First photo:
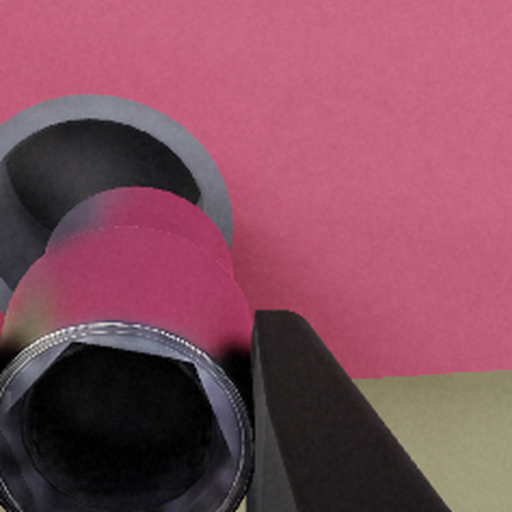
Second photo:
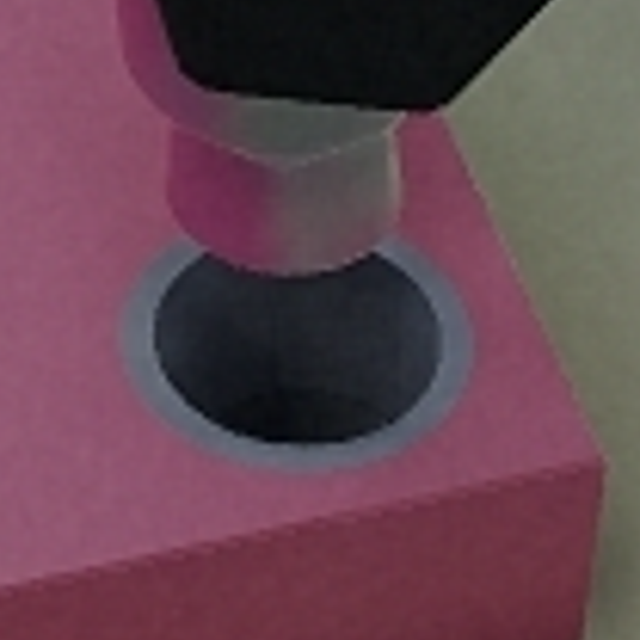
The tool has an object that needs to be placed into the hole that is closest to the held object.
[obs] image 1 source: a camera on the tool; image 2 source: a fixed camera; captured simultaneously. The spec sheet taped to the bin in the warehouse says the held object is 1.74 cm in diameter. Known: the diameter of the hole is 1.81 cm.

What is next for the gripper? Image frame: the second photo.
Shift the object 0.5 mm right and 4.0 mm closer to the camera. Then slide it straight in.
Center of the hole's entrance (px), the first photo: (93, 224)
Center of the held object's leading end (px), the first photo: (137, 272)
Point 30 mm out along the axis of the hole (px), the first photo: (55, 417)
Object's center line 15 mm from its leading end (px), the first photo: (125, 369)
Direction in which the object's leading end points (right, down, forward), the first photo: [0.09, -0.31, 0.95]
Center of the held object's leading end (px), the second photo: (284, 190)
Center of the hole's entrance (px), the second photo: (299, 336)
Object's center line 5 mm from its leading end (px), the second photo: (281, 125)
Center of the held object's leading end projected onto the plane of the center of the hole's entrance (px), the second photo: (288, 289)
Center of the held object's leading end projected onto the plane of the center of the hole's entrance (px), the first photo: (143, 227)

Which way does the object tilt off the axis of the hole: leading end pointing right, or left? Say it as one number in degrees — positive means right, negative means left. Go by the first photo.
0
